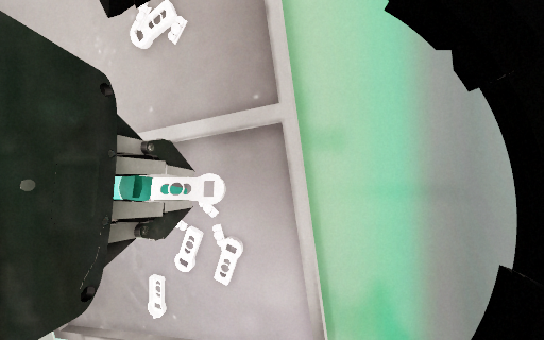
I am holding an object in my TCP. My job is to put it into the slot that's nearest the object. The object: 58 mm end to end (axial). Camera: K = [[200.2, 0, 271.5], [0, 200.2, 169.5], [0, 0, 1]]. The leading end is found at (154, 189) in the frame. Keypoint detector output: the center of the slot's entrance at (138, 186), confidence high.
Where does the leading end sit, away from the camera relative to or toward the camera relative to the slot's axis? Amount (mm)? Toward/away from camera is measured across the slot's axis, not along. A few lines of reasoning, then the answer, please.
Leading end at (154, 189), slot at (138, 186)
Gap along the axis ≈ 20.7 mm
Pushed straight in, it lands at (134, 189)
Its miss has a component of 3.9 px toward the camera
Scale that way ≈ 1.08 px/mm
Offset = 3.9 / 1.08 = 3.6 mm
Final answer: toward, 3.6 mm
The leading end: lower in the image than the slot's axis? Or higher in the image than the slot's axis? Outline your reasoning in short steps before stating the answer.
Leading end at (154, 189), slot at (138, 186)
Gap along the axis ≈ 20.7 mm
Pushed straight in, it lands at (134, 189)
Its miss has a component of 2.6 px down in the image
Scale that way ≈ 1.19 px/mm
Offset = 2.6 / 1.19 = 2.2 mm
Final answer: lower
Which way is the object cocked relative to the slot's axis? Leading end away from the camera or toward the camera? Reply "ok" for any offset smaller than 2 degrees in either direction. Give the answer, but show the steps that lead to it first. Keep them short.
Leading end at (154, 189)
50 mm back along its center line: (215, 189)
If it were straight, that would be at (208, 189)
The difference has a component of 9.1 px away from the camera
At about 0.72 px/mm, that's 9.1 / 0.72 = 12.6 mm
Its tail end leans asin(12.6 / 50) = 15° that way, so its leading end points toward the camera
Final answer: toward
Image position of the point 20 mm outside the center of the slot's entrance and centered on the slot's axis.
(157, 186)
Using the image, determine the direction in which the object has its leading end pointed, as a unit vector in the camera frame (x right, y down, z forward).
[-1.00, 0.00, 0.02]
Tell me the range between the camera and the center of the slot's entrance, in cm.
20.7 cm
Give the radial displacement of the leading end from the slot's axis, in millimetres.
4.2 mm
